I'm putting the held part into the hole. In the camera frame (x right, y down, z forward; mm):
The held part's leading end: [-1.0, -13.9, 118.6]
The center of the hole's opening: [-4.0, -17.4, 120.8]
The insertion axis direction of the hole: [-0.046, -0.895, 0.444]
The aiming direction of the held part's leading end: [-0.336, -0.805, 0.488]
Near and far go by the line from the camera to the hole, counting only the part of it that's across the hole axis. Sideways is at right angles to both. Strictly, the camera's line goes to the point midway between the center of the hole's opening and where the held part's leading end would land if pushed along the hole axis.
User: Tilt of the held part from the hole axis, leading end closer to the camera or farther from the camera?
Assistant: farther
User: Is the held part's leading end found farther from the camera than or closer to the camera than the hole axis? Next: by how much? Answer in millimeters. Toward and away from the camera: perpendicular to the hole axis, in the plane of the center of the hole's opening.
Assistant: closer, 0.4 mm
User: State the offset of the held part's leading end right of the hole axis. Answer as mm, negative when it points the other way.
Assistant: 2.8
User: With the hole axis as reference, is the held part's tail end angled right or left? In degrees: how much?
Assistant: right, 17.0°
